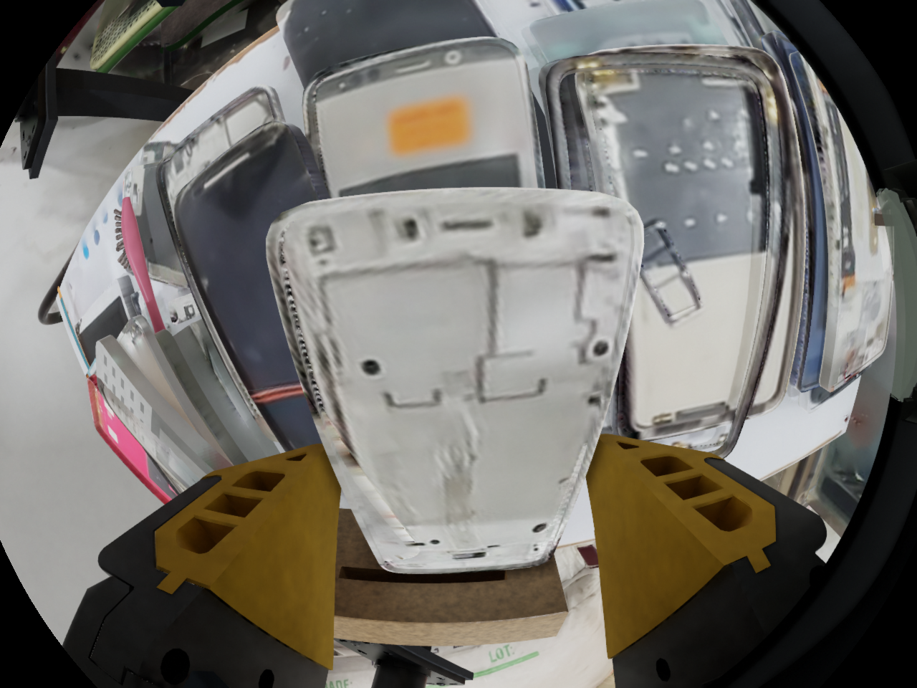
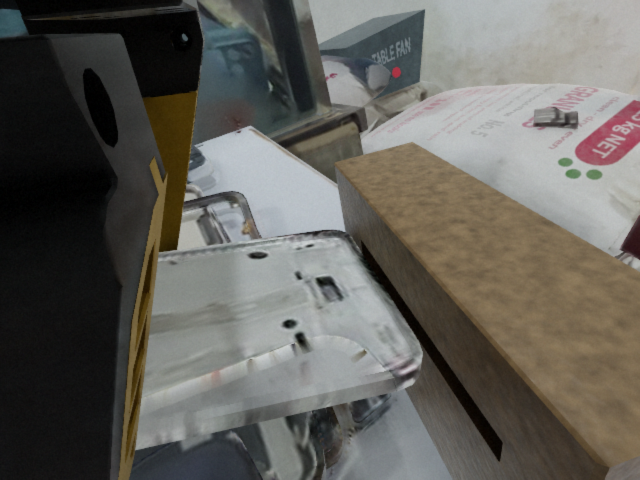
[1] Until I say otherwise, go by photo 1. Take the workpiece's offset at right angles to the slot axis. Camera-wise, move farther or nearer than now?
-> Nearer
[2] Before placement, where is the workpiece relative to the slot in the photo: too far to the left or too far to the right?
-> It's too far to the right.
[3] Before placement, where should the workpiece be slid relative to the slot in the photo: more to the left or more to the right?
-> It should be slid more to the left.
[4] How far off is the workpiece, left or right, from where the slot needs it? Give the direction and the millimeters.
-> 20 mm right
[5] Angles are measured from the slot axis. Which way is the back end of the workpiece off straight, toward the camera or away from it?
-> Toward the camera, by 9°.
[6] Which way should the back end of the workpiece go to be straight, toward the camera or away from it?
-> Away from the camera, by 9°.
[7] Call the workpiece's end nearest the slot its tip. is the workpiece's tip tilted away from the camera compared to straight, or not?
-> yes
